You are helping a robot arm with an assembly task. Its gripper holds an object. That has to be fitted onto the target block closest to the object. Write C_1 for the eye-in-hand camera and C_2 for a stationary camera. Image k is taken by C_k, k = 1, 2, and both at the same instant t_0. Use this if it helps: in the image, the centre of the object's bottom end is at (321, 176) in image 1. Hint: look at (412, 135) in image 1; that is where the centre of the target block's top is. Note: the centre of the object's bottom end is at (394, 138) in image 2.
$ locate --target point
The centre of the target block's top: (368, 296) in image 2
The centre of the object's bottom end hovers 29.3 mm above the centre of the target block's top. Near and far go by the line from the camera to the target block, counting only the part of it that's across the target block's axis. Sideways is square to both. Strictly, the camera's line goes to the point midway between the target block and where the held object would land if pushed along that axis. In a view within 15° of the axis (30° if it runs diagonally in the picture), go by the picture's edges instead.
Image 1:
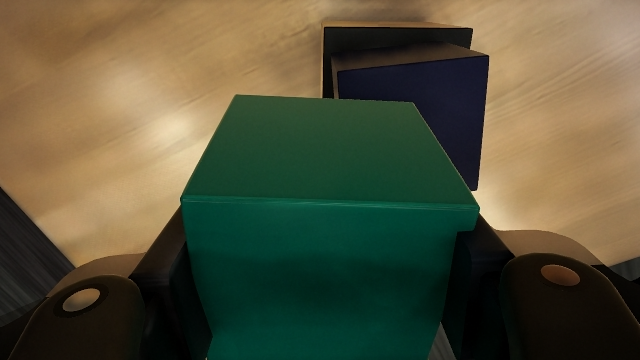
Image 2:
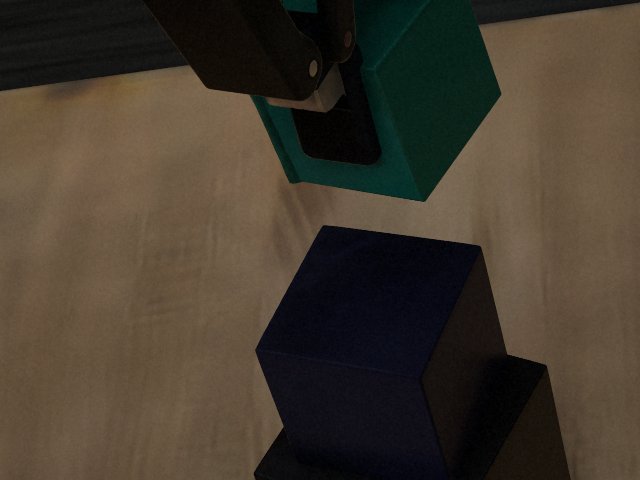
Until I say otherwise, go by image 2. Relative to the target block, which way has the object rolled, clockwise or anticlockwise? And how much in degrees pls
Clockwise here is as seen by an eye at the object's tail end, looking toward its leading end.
8.7° clockwise
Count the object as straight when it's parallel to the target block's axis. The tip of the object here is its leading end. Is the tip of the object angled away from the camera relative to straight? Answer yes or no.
no
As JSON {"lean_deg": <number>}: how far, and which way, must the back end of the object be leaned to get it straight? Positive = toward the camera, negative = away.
{"lean_deg": 4.1}
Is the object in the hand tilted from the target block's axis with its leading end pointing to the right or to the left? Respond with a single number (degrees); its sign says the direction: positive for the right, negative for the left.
5.2
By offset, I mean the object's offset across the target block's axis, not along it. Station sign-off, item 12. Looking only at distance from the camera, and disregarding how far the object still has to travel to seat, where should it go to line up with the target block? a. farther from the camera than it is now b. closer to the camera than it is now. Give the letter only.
b
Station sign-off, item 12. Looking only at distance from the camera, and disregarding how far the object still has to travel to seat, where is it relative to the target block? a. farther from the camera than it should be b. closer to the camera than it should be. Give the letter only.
a
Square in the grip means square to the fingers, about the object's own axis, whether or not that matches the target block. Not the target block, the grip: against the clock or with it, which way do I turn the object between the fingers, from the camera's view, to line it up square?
against
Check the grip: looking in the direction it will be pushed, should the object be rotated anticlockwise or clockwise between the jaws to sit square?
It should be rotated anticlockwise between the jaws.
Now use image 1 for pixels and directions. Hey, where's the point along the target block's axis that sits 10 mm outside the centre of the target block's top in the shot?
(420, 145)
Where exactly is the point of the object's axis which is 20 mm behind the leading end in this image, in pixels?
(322, 220)
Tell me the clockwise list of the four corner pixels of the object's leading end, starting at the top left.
(233, 93), (416, 101), (389, 240), (243, 236)
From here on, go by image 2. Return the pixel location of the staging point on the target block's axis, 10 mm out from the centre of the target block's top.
(360, 271)
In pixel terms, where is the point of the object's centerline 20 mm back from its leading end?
(372, 82)
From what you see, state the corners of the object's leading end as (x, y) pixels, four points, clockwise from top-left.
(368, 78), (503, 94), (424, 205), (286, 183)
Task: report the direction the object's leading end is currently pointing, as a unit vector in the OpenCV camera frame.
[0.32, 0.72, 0.62]
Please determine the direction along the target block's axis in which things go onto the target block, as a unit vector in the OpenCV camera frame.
[0.23, 0.70, 0.68]
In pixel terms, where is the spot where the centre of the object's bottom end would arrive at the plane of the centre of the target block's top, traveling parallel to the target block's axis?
(414, 214)
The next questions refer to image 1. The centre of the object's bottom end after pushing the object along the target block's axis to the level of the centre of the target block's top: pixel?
(319, 141)
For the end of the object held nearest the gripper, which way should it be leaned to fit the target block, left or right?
right
